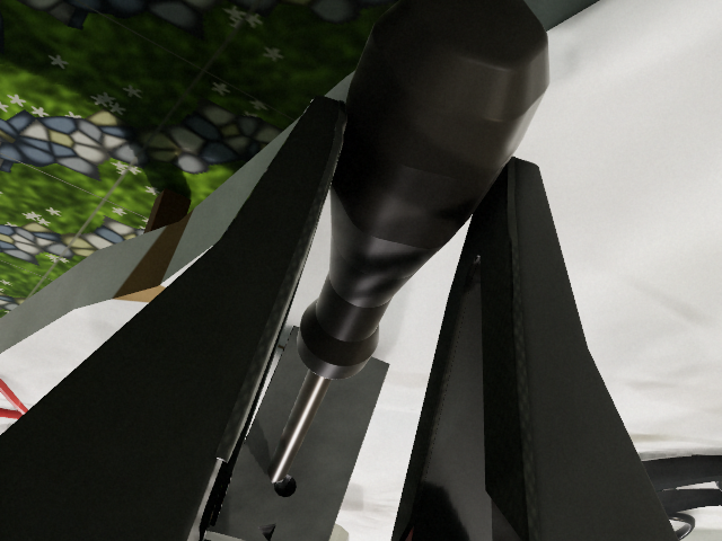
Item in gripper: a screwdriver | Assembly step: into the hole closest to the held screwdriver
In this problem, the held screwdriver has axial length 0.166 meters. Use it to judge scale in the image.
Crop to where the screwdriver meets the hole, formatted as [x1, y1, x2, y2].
[220, 410, 340, 530]
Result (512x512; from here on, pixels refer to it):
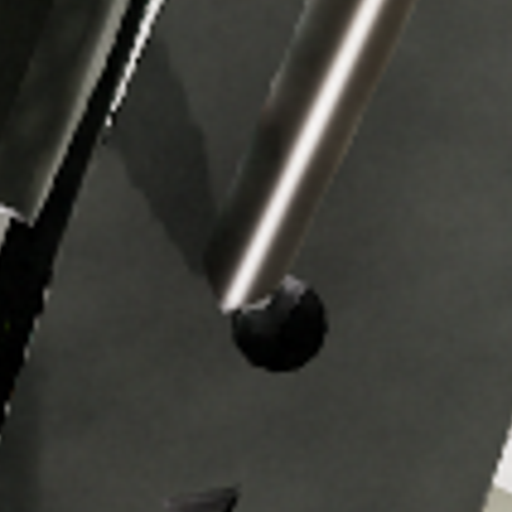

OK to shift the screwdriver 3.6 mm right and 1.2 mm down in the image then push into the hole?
Not yet. Swing the screwdriver's tail end 2° left and 9° down in the image, pivoting on its leading end. Then make that move, and guide it straight in.
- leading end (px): (230, 296)
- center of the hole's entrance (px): (279, 323)
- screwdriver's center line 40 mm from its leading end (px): (334, 60)
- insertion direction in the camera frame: [-0.20, 0.43, 0.88]
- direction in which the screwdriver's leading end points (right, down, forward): [-0.24, 0.56, 0.79]

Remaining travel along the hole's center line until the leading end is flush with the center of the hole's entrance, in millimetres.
Hard to tell from nearly end-on: about 0 to 16 mm. A look from the side would help.
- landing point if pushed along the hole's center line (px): (227, 303)
